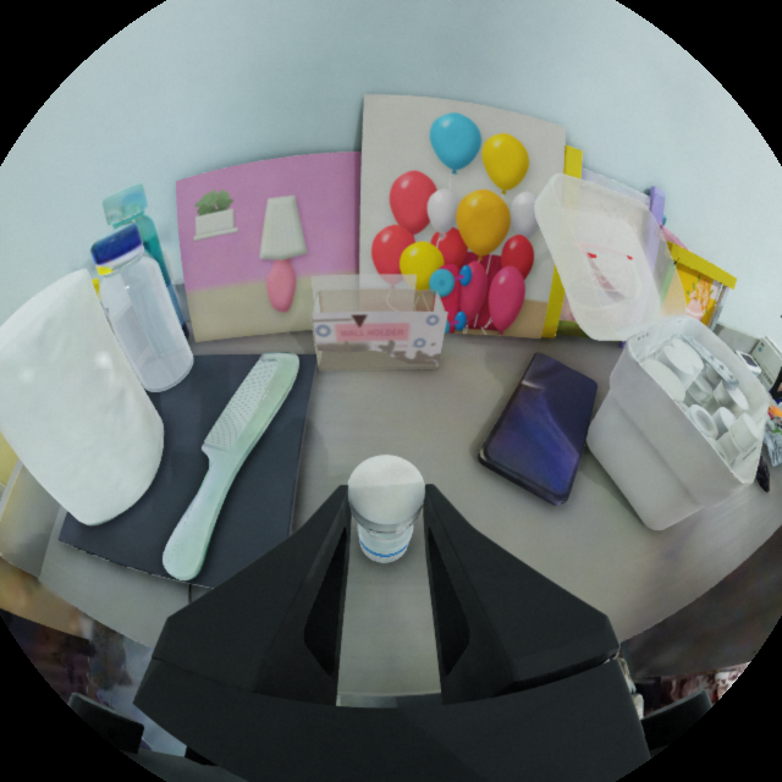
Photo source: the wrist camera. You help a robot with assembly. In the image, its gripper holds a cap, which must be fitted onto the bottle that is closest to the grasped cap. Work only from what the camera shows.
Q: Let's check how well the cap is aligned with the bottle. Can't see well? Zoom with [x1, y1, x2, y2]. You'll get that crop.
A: [320, 450, 460, 590]
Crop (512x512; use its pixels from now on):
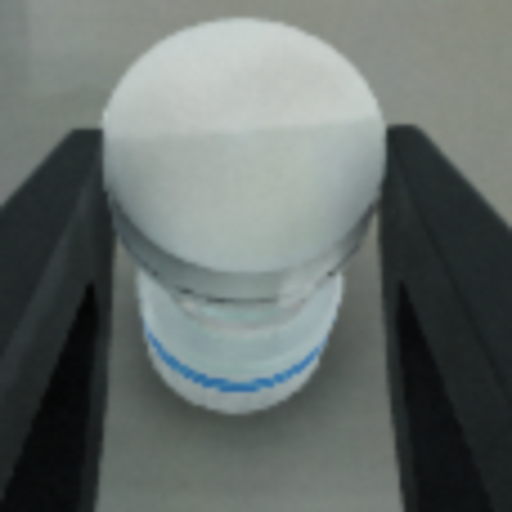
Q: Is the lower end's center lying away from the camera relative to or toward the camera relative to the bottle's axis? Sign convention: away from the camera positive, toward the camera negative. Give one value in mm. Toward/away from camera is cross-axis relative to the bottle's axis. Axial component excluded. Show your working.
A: Lower end at [241, 184], bottle at [242, 257]
Gap along the axis ≈ 39.2 mm
Pushed straight on, it lands at [234, 296]
Its miss has a component of 39.0 px toward the camera
Scale that way ≈ 6.89 px/mm
Offset = 39.0 / 6.89 = 5.7 mm
So: -5.7
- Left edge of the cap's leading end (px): [107, 173]
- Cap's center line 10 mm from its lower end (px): [243, 147]
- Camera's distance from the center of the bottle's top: 15.7 cm
